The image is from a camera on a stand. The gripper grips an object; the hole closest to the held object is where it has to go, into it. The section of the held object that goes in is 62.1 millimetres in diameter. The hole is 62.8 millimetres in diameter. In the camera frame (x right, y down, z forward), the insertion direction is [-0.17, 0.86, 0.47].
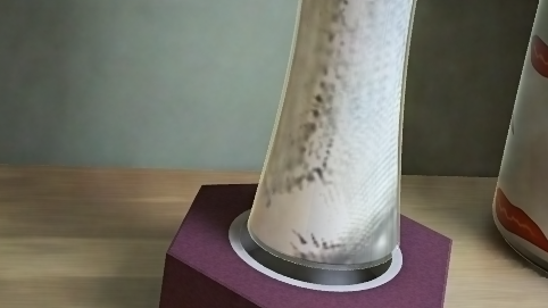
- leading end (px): [323, 235]
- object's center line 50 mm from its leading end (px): [340, 120]
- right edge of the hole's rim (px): [392, 259]
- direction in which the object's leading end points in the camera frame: [-0.13, 0.89, 0.43]
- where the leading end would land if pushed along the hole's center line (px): [321, 244]

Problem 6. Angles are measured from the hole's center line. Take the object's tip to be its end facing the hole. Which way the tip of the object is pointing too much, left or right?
It points too much to the right.

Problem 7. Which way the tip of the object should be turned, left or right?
It should be turned to the left.

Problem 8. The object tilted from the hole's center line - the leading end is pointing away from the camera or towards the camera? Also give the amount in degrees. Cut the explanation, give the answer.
towards, 2.8 degrees

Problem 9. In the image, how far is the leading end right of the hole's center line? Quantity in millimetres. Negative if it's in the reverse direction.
2

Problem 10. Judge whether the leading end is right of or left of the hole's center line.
right

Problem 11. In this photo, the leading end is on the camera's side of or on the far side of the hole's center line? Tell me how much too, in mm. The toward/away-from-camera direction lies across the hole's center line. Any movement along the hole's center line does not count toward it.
far side, 1 mm
